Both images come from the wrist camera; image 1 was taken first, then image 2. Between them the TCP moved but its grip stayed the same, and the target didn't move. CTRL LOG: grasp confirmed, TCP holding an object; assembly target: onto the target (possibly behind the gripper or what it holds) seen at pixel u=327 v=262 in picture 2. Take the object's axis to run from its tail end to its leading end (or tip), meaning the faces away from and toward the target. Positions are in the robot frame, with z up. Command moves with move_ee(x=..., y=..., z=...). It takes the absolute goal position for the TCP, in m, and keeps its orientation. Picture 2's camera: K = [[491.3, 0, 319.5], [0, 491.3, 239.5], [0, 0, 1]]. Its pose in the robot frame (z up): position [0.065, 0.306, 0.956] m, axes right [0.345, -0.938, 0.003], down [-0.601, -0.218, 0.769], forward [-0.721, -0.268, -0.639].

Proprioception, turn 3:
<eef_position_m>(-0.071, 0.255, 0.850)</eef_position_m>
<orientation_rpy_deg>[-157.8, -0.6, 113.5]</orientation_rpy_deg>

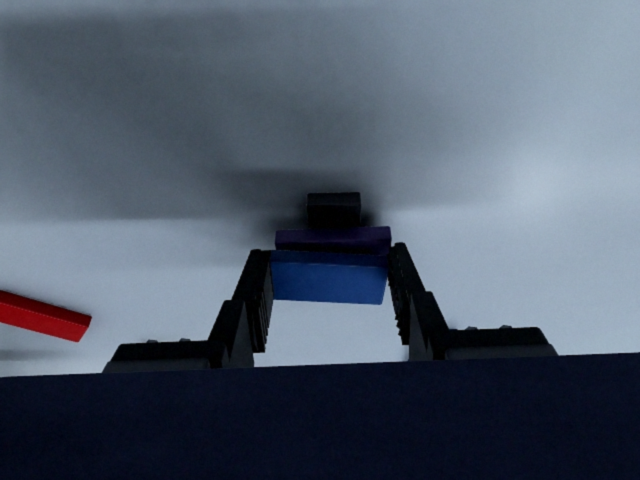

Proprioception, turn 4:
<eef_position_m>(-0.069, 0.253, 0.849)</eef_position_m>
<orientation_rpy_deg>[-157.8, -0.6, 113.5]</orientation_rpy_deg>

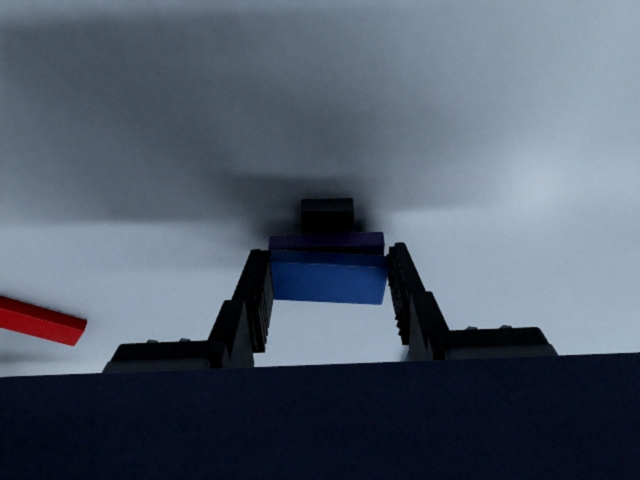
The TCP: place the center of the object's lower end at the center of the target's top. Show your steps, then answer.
Now at (-0.069, 0.253, 0.849)
Move by (0.000, 0.000, -0.004)
x: -0.069 + 0.000 = -0.069
y: 0.253 + 0.000 = 0.253
z: 0.849 - 0.004 = 0.845
Answer: move_ee(x=-0.069, y=0.253, z=0.845)
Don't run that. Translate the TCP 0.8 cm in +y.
move_ee(x=-0.069, y=0.261, z=0.849)
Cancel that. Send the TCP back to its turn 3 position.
move_ee(x=-0.071, y=0.255, z=0.850)
